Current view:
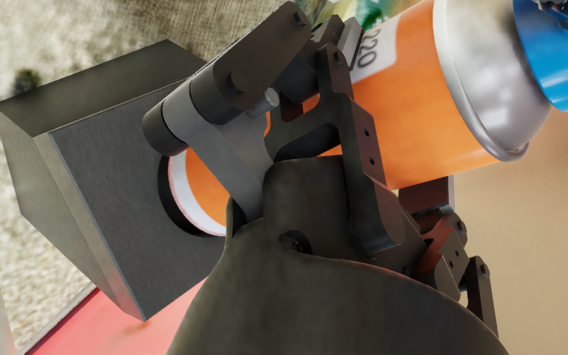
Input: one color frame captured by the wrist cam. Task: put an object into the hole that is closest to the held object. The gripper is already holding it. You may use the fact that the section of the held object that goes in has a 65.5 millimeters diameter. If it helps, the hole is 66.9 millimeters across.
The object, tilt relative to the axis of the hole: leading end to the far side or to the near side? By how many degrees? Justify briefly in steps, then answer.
Leading end at (217, 180)
50 mm back along its center line: (276, 156)
If it were straight, that would be at (272, 178)
The difference has a component of 6.5 px to the far side
At about 1.54 px/mm, that's 6.5 / 1.54 = 4.2 mm
Its rear end leans asin(4.2 / 50) = 5° that way, so its leading end points to the near side
Answer: Near side, 5°
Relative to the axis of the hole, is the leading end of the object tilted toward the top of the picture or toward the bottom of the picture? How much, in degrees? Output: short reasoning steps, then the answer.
Leading end at (217, 180)
50 mm back along its center line: (276, 156)
If it were straight, that would be at (272, 178)
The difference has a component of 22.0 px toward the top of the picture
At about 1.99 px/mm, that's 22.0 / 1.99 = 11.1 mm
Its rear end leans asin(11.1 / 50) = 13° that way, so its leading end points toward the bottom of the picture
Answer: Down, 13°
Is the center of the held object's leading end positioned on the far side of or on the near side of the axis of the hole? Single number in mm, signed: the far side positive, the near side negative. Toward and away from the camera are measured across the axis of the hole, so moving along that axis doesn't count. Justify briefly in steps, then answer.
Leading end at (217, 180), hole at (210, 180)
Gap along the axis ≈ 7.8 mm
Pushed straight in, it lands at (210, 180)
Its miss has a component of 0.0 px to the far side
Scale that way ≈ 1.46 px/mm
Offset = 0.0 / 1.46 = 0.0 mm
Answer: 0.0
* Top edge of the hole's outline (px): (208, 123)
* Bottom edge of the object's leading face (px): (227, 236)
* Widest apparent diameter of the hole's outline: 114 px
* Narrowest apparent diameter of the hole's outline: 98 px
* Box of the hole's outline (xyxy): [157, 123, 255, 237]
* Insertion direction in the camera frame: [-0.65, 0.02, 0.76]
